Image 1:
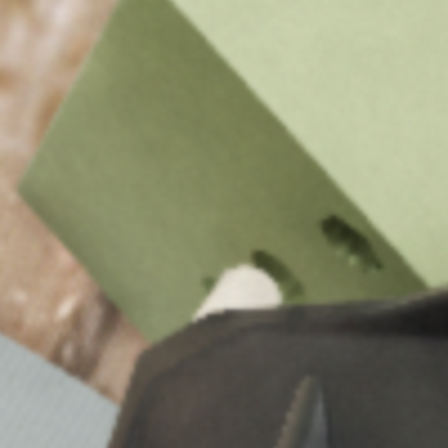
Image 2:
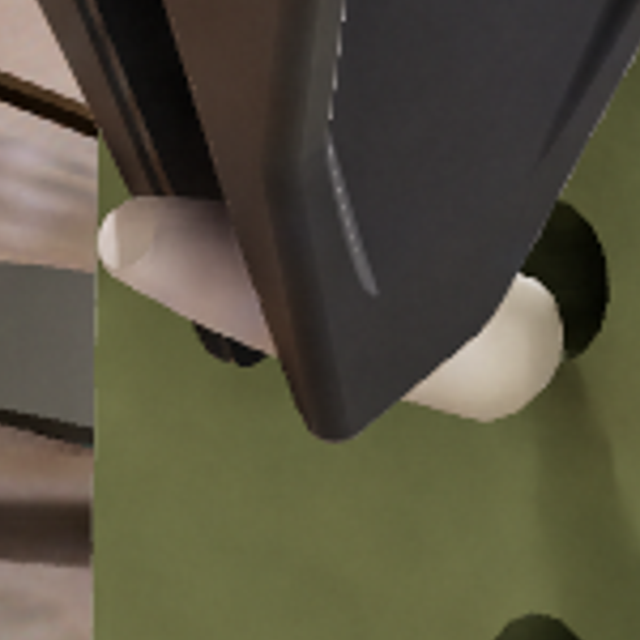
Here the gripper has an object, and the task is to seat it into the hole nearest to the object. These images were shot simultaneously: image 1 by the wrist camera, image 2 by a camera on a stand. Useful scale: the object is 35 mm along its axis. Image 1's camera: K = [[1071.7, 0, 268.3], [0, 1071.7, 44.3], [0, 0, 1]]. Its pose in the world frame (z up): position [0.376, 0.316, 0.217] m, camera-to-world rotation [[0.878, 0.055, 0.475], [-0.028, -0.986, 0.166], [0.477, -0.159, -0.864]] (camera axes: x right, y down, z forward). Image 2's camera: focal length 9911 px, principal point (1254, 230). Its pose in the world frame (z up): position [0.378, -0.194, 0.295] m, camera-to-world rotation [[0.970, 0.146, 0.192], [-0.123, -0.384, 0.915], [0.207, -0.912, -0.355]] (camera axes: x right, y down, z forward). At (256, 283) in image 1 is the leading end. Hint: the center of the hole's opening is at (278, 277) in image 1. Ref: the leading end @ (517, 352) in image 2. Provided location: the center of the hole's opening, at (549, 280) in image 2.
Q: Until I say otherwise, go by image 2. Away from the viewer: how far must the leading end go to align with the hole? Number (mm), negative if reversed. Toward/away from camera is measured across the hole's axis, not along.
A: -2.1

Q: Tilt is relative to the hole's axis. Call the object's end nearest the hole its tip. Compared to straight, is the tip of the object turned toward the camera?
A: No
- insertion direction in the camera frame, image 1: [0.67, -0.58, 0.47]
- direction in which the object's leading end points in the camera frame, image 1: [0.43, -0.51, 0.75]
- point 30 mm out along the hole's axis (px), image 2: (136, 355)
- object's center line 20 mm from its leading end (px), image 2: (295, 283)
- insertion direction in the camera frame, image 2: [0.68, -0.13, 0.72]
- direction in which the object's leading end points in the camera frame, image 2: [0.53, 0.19, 0.82]
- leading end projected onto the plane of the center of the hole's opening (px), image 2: (535, 348)
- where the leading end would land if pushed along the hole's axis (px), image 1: (263, 276)

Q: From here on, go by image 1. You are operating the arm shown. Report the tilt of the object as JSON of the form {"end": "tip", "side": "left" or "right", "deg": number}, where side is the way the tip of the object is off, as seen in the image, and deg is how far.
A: {"end": "tip", "side": "left", "deg": 9}

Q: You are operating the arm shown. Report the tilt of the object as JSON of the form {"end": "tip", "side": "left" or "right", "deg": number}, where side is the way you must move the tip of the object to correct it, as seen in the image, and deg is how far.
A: {"end": "tip", "side": "right", "deg": 9}

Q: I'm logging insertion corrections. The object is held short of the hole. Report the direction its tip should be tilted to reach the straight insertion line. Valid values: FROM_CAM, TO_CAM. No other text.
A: TO_CAM

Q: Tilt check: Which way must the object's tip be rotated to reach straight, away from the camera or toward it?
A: The tip must be rotated 19° toward the camera.
